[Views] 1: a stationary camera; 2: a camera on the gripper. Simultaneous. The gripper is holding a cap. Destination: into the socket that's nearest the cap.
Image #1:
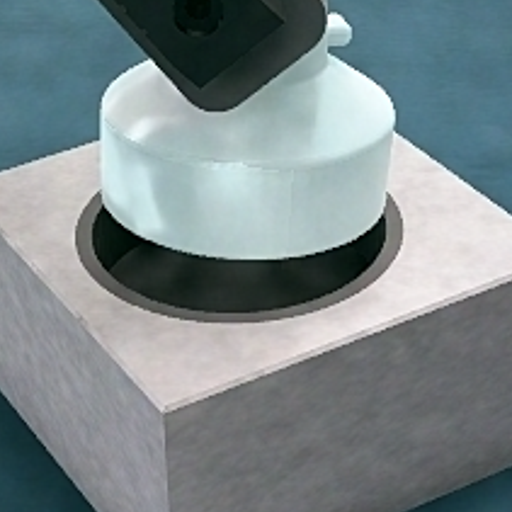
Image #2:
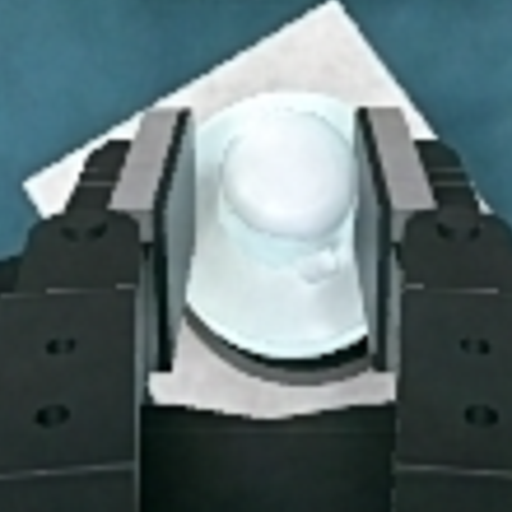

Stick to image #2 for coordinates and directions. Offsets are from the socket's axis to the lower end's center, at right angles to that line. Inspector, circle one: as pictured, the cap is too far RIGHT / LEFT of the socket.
Left

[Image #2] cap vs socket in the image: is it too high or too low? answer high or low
high

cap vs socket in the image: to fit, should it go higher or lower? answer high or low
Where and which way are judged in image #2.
low

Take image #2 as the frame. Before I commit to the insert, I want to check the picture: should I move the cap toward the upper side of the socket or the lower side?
Move it toward the lower side in the picture.

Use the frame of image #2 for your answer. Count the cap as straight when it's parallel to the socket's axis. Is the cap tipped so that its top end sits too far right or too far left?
left

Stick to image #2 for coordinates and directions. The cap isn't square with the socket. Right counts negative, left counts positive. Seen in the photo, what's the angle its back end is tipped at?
6°

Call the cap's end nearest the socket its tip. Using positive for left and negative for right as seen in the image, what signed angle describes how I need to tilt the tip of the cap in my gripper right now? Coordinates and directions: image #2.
6°

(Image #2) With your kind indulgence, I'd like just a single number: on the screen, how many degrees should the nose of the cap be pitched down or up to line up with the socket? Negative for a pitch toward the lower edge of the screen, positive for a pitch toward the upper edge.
+3°
